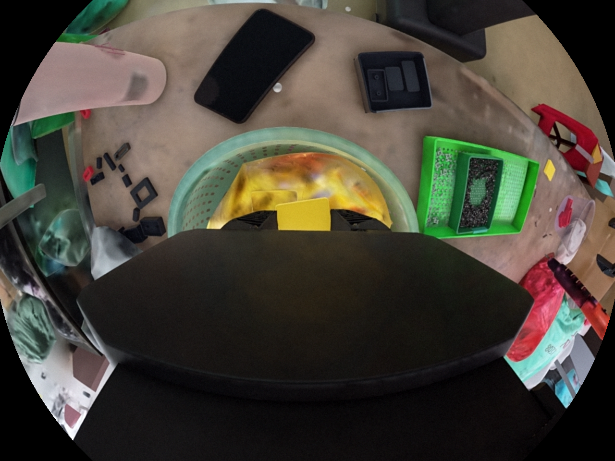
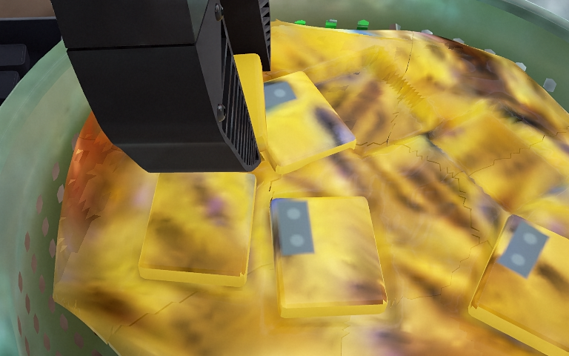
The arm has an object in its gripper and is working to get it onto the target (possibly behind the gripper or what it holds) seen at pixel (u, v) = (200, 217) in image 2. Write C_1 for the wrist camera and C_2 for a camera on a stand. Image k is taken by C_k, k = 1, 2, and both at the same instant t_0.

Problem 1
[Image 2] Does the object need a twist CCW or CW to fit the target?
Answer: It needs a 7.3° twist CW.
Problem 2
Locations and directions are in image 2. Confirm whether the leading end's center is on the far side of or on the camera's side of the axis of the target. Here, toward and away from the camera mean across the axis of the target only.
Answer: Far side
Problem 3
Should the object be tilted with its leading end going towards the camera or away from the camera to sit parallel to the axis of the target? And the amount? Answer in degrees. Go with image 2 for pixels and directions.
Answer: 2.3° away
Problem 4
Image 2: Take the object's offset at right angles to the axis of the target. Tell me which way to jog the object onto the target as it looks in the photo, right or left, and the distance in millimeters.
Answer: Left, 5 millimeters
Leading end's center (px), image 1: (304, 220)
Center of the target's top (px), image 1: (274, 210)
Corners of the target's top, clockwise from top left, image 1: (249, 193), (296, 191), (298, 226), (254, 227)
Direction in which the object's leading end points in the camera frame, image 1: [0.00, -0.25, 0.97]
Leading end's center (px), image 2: (215, 114)
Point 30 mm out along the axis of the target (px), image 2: (199, 153)
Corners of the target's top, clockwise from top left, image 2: (160, 163), (257, 172), (246, 277), (136, 268)
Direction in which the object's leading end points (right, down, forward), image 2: [0.17, 0.63, 0.76]
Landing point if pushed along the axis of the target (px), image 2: (215, 154)
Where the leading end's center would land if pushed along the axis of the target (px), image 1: (304, 210)
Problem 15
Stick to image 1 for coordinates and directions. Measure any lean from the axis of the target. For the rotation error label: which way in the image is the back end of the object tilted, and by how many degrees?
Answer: Left, 2.8°
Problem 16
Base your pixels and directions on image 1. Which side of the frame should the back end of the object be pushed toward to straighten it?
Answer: Right
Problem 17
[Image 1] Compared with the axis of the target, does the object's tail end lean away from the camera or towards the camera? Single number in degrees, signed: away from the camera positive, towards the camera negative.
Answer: -14.4
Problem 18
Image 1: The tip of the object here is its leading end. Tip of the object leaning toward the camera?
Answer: No
